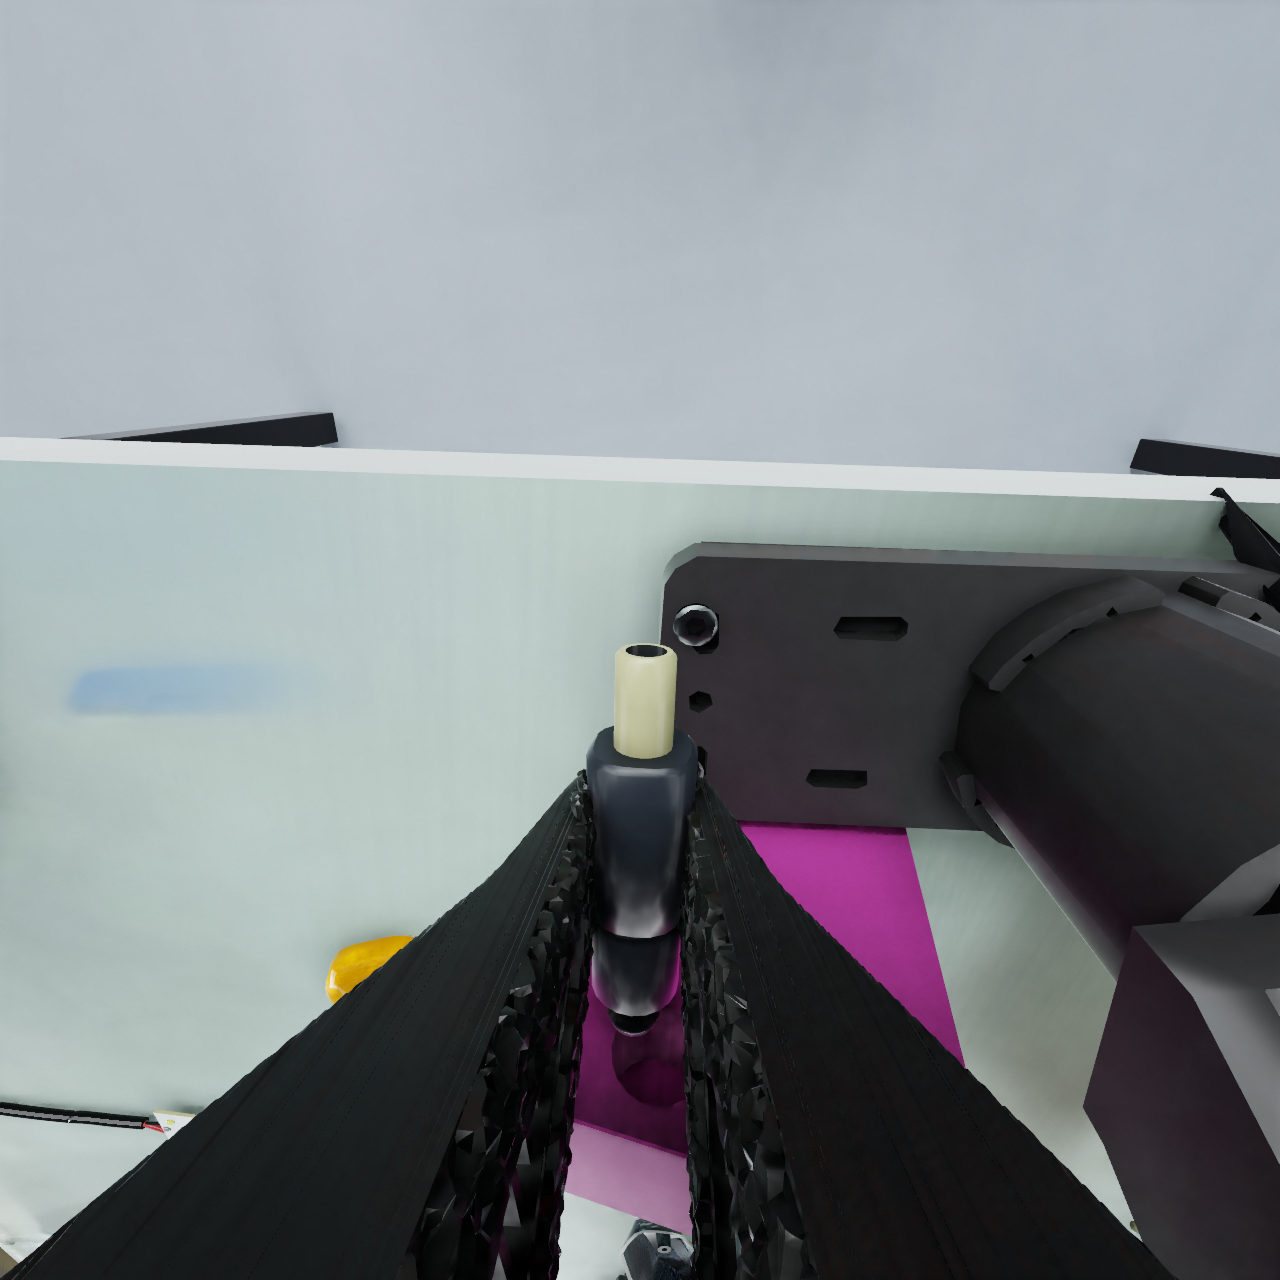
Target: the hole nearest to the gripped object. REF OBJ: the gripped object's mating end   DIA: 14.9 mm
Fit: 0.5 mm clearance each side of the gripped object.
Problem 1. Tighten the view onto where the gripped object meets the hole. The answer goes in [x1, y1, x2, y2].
[390, 660, 900, 1170]
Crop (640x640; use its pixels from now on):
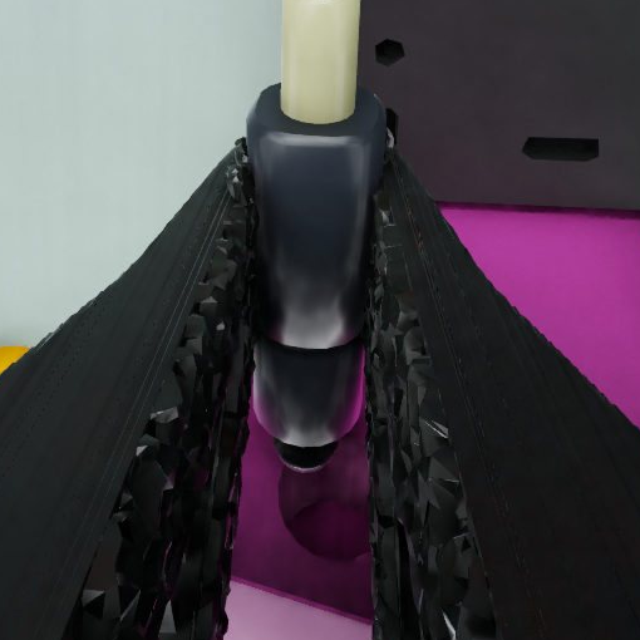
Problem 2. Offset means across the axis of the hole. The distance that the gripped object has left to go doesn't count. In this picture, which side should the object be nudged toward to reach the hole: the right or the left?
It should be nudged toward the right.
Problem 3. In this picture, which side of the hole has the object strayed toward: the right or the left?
It has strayed toward the left.
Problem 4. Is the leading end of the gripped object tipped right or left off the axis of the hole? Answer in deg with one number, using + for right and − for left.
1
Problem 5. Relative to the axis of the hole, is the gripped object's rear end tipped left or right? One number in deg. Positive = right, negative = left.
-1
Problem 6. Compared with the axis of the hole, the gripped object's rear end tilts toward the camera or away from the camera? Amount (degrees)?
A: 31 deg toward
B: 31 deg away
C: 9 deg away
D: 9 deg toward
C
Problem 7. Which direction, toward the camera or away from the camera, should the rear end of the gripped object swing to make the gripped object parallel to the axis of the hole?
toward
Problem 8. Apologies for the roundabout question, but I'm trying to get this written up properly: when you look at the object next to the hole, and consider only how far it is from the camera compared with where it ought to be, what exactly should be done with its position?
Move it closer to the camera
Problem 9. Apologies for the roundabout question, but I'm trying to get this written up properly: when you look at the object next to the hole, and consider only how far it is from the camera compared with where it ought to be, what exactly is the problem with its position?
It's too far from the camera
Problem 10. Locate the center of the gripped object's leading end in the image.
[305, 446]
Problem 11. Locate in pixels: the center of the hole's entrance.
[336, 492]
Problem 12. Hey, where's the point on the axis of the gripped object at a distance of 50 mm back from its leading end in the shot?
[316, 126]
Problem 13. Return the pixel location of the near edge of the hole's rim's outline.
[332, 560]
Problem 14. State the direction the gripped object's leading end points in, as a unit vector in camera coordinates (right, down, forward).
[-0.03, 0.96, 0.27]
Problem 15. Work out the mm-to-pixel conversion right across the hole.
7.3
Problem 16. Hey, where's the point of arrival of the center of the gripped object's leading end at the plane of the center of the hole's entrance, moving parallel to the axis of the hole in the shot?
[304, 458]
